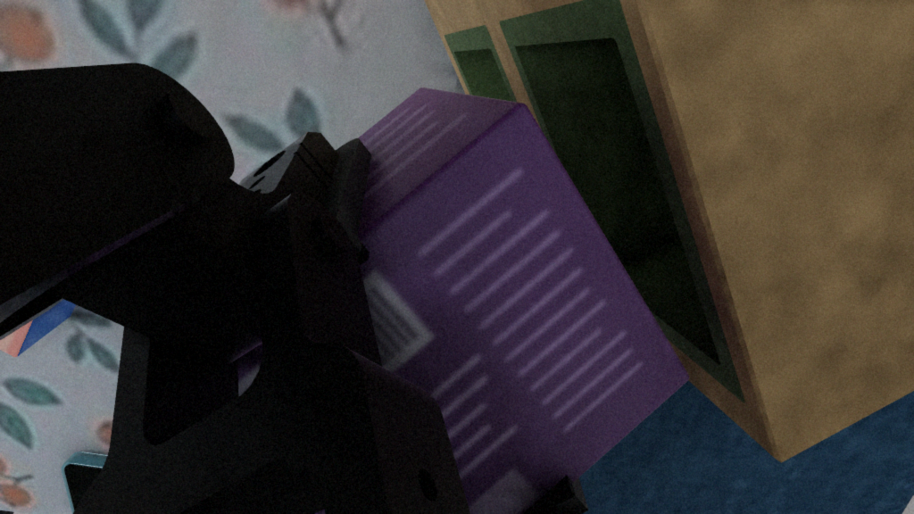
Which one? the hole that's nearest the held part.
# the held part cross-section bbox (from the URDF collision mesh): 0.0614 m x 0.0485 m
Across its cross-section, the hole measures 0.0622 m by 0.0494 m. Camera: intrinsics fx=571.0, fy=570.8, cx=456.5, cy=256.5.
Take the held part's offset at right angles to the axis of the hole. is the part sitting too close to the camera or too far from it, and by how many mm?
too close to the camera, 4.2 mm
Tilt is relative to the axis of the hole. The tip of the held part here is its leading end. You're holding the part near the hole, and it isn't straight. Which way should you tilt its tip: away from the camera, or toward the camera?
toward
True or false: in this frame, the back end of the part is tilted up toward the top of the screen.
False
